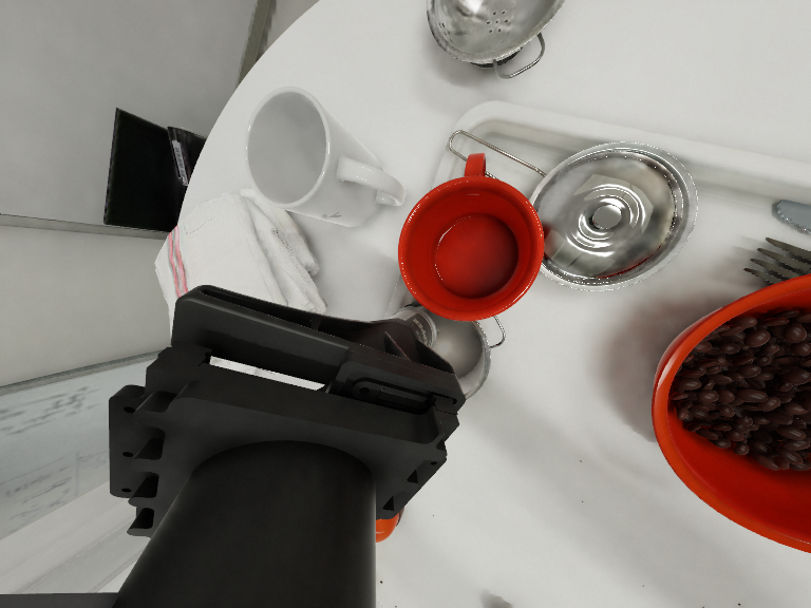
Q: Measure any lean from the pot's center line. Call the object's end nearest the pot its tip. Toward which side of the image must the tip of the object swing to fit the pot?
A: Left

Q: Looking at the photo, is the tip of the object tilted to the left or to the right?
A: To the right.

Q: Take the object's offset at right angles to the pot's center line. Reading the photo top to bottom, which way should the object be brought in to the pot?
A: Toward the bottom

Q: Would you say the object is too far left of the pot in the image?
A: Yes

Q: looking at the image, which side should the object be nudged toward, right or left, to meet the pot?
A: right

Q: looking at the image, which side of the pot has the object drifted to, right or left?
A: left
